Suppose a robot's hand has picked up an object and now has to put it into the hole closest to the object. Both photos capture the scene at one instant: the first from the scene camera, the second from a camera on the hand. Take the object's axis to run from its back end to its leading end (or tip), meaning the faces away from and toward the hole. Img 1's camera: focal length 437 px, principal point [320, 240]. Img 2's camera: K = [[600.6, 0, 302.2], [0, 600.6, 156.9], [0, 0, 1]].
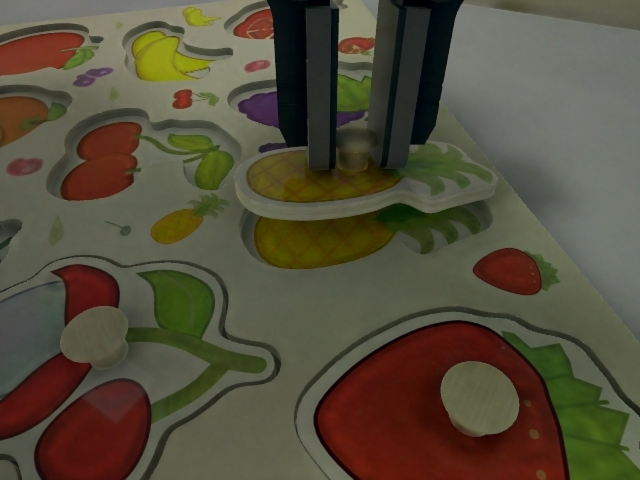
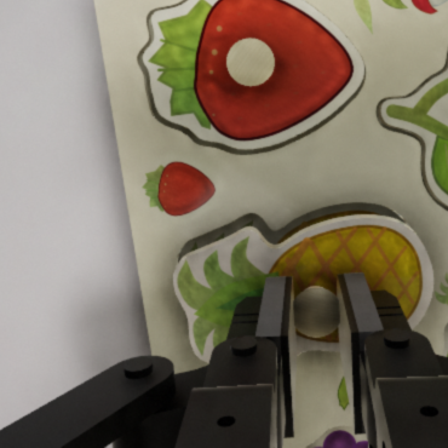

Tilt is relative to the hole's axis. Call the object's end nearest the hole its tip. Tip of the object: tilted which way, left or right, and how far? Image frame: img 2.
3.1° to the right
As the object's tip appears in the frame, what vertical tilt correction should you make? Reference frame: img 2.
Tip tilted down
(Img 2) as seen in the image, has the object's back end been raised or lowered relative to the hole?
it's been lowered.
